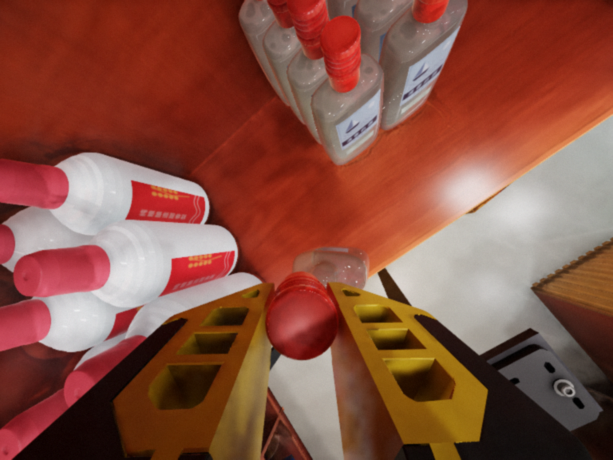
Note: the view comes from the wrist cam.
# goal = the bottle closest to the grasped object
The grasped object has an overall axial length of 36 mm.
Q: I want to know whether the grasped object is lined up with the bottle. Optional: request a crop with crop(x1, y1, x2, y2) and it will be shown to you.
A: crop(160, 230, 330, 400)
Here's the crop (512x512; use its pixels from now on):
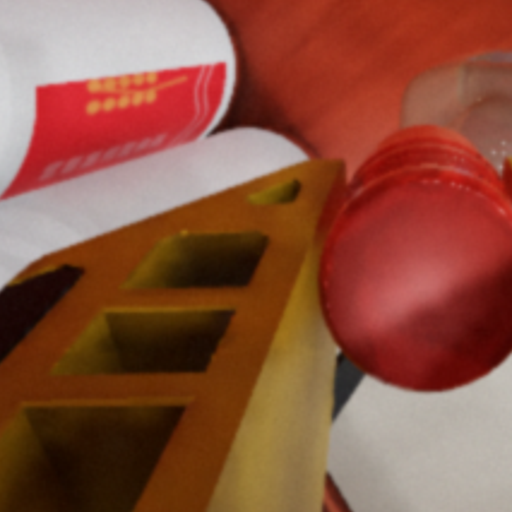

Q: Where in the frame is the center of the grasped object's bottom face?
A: (425, 192)

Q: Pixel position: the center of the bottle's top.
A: (475, 162)

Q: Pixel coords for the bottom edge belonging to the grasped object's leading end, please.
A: (425, 261)

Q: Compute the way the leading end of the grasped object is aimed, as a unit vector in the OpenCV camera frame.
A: [-0.03, 0.03, 1.00]

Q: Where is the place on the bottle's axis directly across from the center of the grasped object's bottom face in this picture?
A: (436, 205)

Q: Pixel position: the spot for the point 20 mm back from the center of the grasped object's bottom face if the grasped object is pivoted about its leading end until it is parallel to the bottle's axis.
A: (383, 233)

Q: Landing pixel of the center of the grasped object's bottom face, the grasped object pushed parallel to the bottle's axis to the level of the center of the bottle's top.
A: (466, 152)

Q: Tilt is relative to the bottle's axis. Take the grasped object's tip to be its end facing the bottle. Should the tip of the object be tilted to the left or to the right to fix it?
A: The tip should be tilted to the right.

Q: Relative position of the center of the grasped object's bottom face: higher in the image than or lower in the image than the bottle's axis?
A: higher

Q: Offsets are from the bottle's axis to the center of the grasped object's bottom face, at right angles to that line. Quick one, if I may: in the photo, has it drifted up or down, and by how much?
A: Up, 2 mm

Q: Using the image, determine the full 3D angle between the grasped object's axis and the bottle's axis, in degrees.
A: 16
